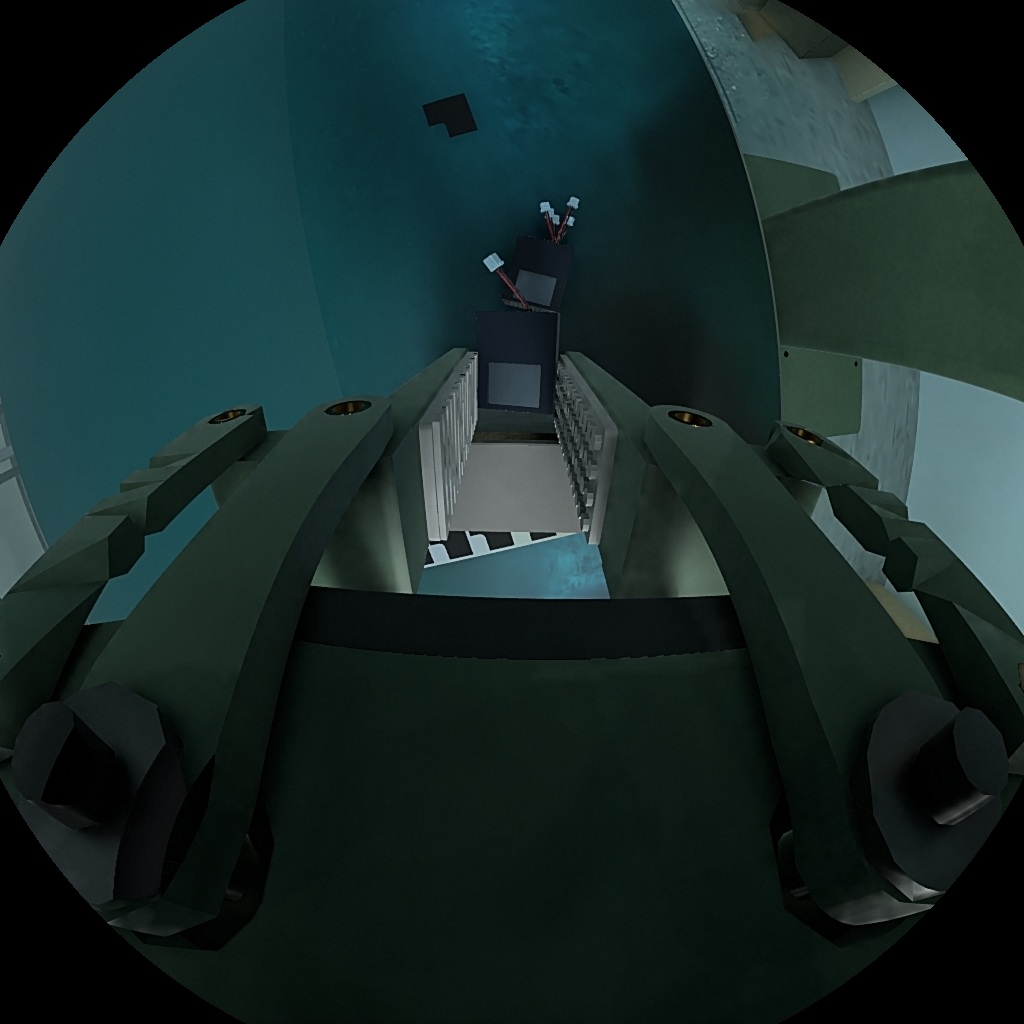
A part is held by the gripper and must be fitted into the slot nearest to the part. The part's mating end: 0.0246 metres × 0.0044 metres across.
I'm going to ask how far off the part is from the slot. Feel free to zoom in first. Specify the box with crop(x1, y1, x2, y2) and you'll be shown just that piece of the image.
crop(330, 140, 660, 470)
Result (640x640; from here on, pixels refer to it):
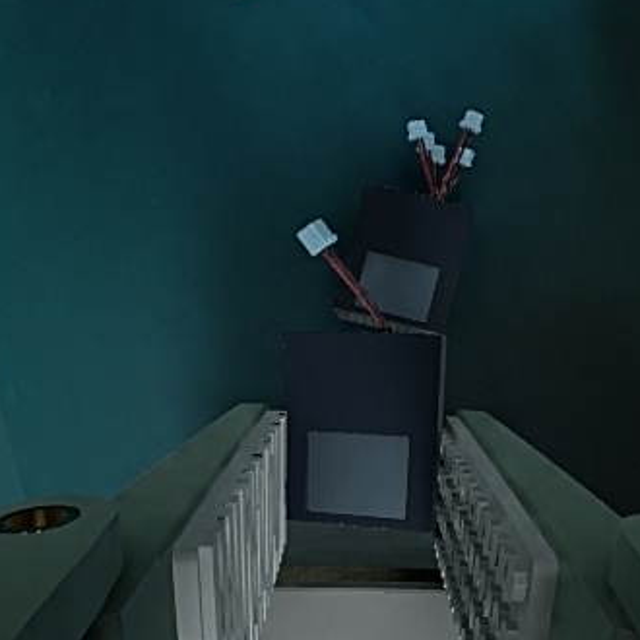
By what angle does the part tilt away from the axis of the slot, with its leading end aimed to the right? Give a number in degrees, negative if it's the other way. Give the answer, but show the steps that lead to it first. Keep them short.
Leading end at (358, 523)
30 mm back along its center line: (364, 335)
If it were straight, that would be at (361, 335)
The difference has a component of 3.3 px to the right
At about 6.58 px/mm, that's 3.3 / 6.58 = 0.5 mm
Its tail end leans asin(0.5 / 30) = 1° that way, so its leading end points to the left
So: -1
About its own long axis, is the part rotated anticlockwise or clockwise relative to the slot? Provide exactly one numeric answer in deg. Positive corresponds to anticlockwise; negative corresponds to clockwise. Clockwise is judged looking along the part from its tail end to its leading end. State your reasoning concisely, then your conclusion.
Across its leading end, its midline runs from (286, 517) to (434, 530)
Matched to the slot, that would run from (281, 521) to (435, 526)
So it's rolled about 16° clockwise
So: -16
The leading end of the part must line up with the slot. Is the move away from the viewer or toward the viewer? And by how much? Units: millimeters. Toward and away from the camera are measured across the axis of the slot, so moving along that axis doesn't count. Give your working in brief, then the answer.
Leading end at (358, 523), slot at (360, 574)
Gap along the axis ≈ 10.3 mm
Pushed straight in, it lands at (357, 585)
Its miss has a component of 11.1 px toward the viewer
Scale that way ≈ 1.43 px/mm
Offset = 11.1 / 1.43 = 7.8 mm
So: Away, 7.8 mm
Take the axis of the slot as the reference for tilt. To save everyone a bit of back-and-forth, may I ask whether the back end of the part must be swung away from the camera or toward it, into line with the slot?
Away
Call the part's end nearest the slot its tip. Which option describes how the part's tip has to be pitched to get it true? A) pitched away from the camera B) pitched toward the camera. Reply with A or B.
B
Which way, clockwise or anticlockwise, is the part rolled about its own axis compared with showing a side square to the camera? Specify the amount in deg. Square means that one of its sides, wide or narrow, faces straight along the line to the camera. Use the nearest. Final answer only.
Clockwise, 16°
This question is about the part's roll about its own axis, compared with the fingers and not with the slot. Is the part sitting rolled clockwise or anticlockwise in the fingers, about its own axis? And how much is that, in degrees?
Clockwise, 16°
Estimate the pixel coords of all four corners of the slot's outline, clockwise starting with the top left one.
(275, 566), (444, 569), (450, 583), (269, 580)
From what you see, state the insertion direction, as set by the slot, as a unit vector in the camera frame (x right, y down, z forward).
[-0.01, 0.91, 0.41]
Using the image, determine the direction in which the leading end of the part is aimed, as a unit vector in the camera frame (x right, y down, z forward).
[-0.03, 0.90, 0.44]
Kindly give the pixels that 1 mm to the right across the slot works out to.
5.8
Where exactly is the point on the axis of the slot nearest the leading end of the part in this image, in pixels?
(361, 515)
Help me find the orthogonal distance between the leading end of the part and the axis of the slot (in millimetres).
7.8 mm
